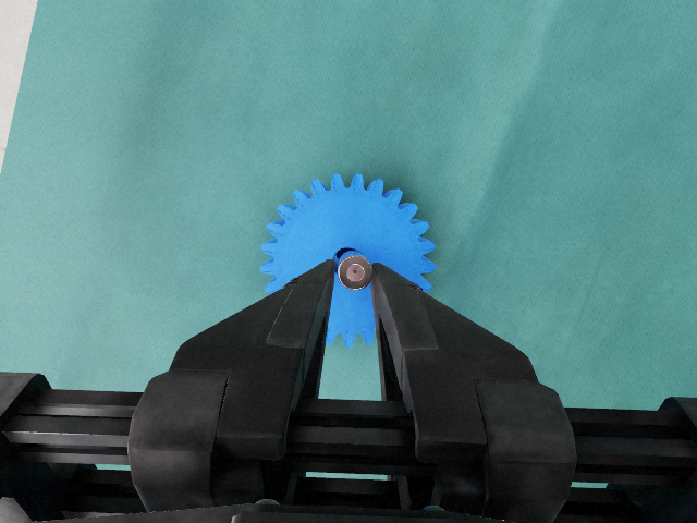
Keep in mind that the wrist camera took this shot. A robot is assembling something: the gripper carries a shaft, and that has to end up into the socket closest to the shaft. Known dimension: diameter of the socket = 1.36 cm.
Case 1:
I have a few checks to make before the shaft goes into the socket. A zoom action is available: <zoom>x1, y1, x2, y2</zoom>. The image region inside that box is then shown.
<zoom>290, 220, 400, 330</zoom>
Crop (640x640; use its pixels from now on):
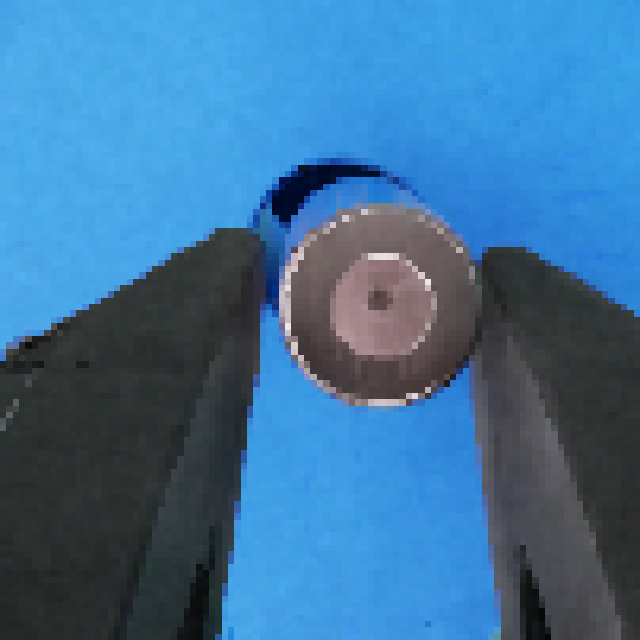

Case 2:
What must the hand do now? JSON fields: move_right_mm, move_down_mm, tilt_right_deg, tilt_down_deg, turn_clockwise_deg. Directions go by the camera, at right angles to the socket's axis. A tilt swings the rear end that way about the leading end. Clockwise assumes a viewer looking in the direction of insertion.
{"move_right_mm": -1.7, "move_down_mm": 0.1, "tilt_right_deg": 0, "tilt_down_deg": 5, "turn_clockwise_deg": 0}

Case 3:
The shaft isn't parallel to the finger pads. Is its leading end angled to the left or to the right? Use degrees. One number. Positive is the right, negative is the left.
-2

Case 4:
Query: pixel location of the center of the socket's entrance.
(340, 249)

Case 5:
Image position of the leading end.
(362, 254)

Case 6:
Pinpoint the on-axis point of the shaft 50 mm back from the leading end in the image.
(381, 306)

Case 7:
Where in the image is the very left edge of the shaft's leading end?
(285, 254)

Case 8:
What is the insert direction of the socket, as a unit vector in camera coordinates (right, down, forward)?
[-0.01, -0.15, 0.99]

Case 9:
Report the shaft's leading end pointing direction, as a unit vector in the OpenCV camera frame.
[-0.01, -0.05, 1.00]

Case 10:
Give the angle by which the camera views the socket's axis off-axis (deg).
9°

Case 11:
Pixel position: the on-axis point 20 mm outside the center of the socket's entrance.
(343, 291)

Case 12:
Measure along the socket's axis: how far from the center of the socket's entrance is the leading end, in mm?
Can't tell exactly from nearly end-on: about 0 to 19 mm. A side view would settle it.

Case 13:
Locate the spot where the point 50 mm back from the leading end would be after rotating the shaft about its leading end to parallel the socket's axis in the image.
(379, 385)

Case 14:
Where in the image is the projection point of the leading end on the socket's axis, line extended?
(340, 256)

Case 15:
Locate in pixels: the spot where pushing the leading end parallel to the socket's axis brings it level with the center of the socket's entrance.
(361, 247)
